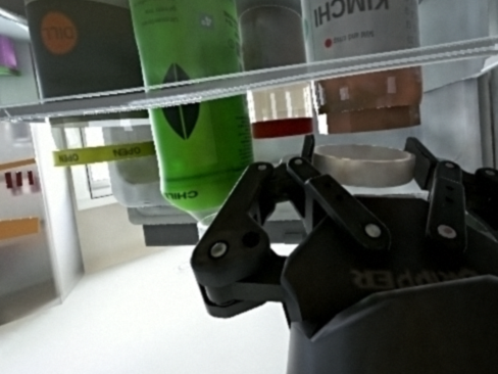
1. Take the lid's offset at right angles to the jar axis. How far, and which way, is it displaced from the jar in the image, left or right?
6.1 mm left

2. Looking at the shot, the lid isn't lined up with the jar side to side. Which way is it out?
Left

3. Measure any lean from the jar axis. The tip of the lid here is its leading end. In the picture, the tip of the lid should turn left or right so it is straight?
left

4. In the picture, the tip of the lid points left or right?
right
